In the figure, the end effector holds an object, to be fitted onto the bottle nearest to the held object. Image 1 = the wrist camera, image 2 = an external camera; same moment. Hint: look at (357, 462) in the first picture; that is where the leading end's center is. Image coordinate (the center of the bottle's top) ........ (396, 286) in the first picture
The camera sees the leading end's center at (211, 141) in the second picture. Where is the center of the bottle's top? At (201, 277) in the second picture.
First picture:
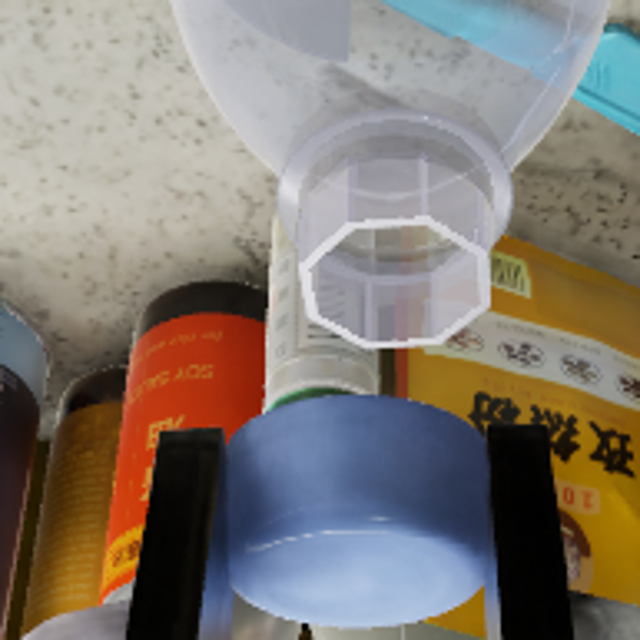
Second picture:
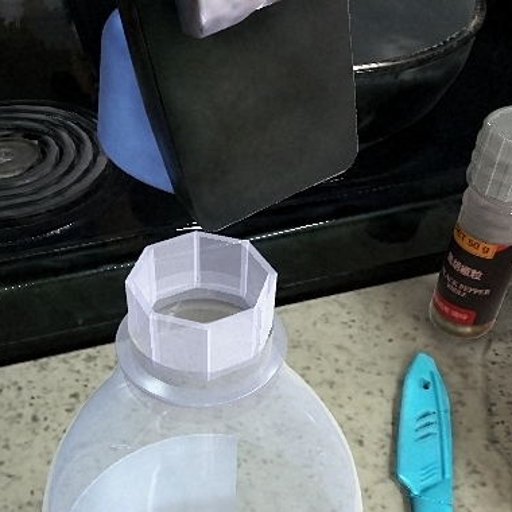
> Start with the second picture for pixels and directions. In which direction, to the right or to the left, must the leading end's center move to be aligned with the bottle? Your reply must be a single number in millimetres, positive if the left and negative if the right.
1.7
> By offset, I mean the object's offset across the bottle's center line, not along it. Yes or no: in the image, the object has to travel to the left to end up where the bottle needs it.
Yes
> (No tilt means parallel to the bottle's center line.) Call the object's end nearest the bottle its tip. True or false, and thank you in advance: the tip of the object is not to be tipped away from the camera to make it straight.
False
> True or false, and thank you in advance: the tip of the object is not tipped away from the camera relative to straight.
True
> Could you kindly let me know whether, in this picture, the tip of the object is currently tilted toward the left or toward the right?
The tip is tilted toward the left.
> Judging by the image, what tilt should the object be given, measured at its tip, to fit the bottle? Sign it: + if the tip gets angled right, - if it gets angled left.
7°
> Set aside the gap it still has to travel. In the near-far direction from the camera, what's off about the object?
It's too near the camera.
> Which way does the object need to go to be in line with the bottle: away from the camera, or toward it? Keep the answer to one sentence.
It needs to go away from the camera.
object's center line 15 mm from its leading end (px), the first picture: (357, 578)
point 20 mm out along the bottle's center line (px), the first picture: (398, 404)
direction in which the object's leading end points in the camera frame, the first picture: [-0.01, -0.84, 0.55]
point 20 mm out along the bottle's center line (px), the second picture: (200, 177)
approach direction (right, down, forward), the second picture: [0.00, 0.66, 0.75]
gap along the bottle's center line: 29.0 mm
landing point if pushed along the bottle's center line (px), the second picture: (211, 295)
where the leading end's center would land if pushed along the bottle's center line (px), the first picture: (357, 285)
